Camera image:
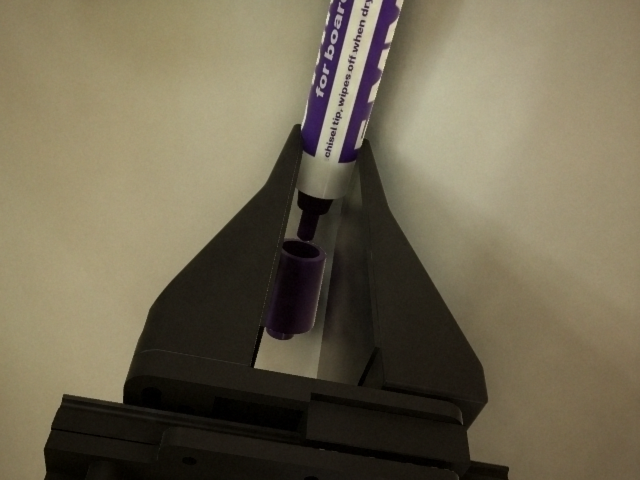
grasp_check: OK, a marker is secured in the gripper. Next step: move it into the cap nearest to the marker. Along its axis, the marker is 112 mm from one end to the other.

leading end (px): [303, 241]
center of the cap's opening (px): [300, 249]
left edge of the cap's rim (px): [281, 244]
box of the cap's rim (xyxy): [281, 240, 319, 258]
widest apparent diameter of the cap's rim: 39 px
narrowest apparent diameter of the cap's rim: 15 px
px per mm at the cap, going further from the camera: 1.4
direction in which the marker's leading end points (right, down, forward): [-0.23, 0.82, 0.52]
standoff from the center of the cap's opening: 0.0012 m
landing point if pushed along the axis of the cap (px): [302, 245]
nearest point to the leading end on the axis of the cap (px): [301, 245]
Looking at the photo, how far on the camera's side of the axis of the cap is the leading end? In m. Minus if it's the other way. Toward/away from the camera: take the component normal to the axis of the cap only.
-0.0033
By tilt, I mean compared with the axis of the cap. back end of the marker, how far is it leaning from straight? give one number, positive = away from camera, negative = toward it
-10°
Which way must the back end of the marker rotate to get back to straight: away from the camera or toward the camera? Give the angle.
Away from the camera, 10°
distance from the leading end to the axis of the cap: 0.0033 m
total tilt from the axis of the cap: 10 deg
